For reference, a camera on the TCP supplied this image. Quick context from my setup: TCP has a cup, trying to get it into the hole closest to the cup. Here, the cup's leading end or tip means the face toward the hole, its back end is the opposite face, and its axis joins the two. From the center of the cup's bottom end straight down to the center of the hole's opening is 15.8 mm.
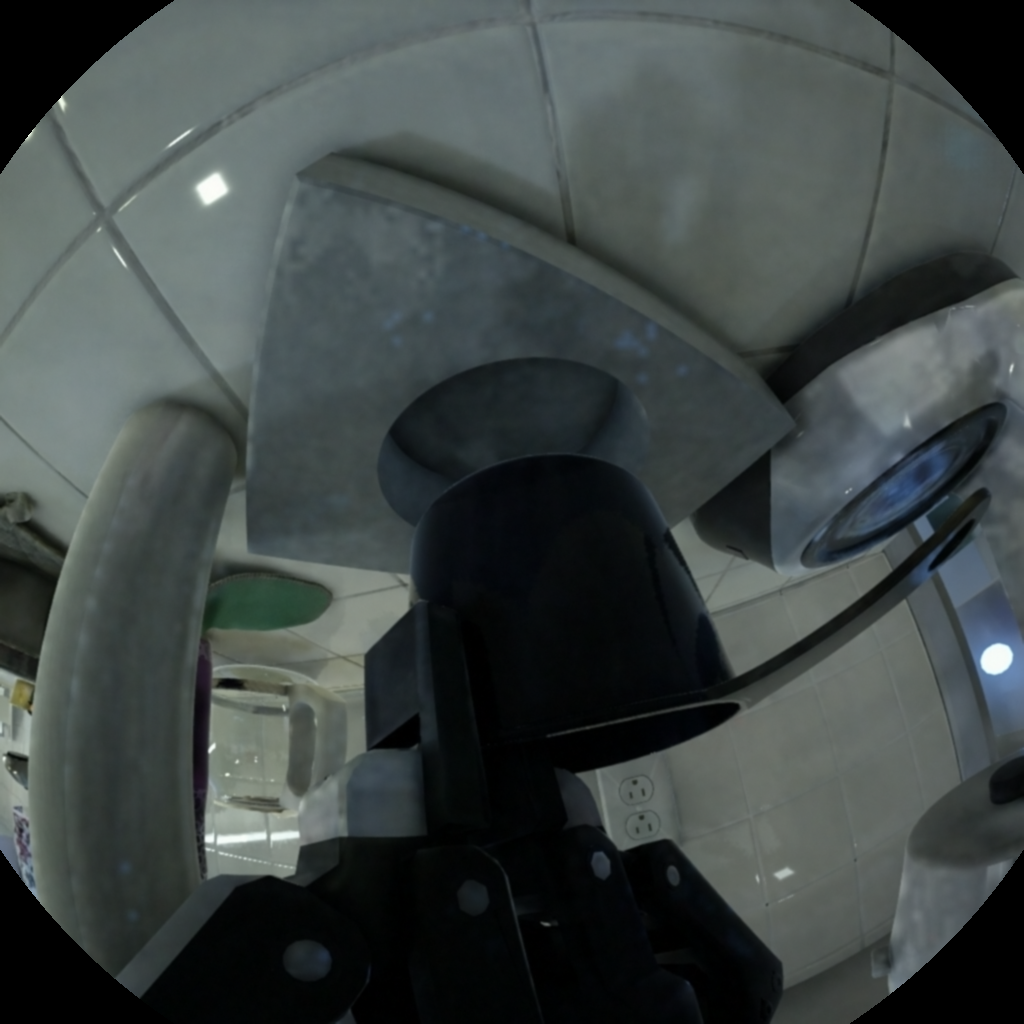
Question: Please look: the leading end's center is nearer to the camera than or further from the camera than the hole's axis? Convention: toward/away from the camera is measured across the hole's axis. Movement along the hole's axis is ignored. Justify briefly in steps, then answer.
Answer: Leading end at (536, 541), hole at (518, 472)
Gap along the axis ≈ 15.8 mm
Pushed straight in, it lands at (526, 497)
Its miss has a component of 25.9 px further from the camera
Scale that way ≈ 2.04 px/mm
Offset = 25.9 / 2.04 = 12.7 mm
Answer: Further
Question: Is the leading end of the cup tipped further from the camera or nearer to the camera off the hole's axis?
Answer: Further
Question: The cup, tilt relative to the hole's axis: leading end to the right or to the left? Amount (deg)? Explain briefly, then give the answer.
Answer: Leading end at (536, 541)
50 mm back along its center line: (571, 713)
If it were straight, that would be at (574, 717)
The difference has a component of 1.9 px to the left
At about 4.29 px/mm, that's 1.9 / 4.29 = 0.4 mm
Its back end leans asin(0.4 / 50) = 0° that way
Answer: 0°
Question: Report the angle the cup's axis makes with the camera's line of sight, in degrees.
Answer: 53°
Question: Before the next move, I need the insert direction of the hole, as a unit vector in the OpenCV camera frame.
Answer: [-0.16, -0.82, 0.55]
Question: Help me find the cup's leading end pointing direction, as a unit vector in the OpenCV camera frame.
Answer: [-0.13, -0.74, 0.66]
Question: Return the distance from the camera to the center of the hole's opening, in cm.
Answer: 11.9 cm
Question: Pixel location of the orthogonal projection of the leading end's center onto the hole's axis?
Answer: (528, 519)
